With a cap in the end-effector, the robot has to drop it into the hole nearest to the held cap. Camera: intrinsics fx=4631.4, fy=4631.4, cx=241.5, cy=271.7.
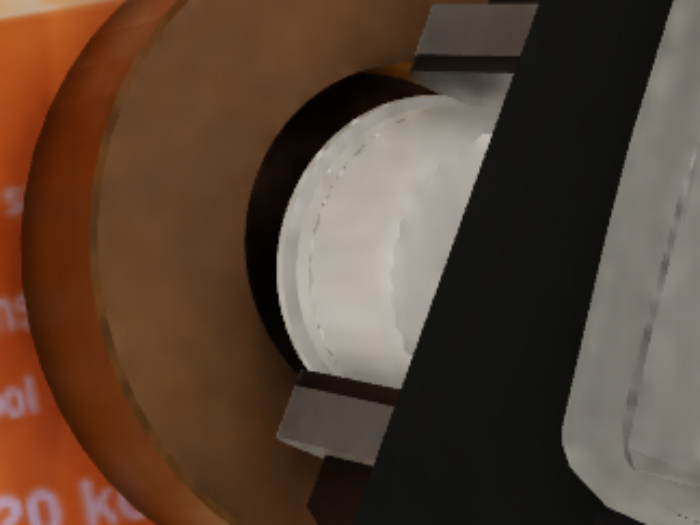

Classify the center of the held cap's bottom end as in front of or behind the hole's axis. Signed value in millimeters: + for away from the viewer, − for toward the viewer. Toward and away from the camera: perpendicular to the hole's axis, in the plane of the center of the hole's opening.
0
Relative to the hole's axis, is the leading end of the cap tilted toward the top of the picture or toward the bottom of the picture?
up
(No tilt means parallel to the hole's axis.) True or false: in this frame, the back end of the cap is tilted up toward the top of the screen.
False
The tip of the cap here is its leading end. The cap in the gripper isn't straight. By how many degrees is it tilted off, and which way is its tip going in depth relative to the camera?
2°, tip toward the camera
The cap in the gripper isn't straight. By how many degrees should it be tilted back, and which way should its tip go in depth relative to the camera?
2°, tip away from the camera
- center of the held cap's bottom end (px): [428, 261]
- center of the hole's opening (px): [413, 242]
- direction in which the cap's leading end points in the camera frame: [-0.42, -0.06, 0.91]
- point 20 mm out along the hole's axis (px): [503, 230]
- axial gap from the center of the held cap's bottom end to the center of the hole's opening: 2 mm
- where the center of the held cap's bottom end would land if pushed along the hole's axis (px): [418, 262]
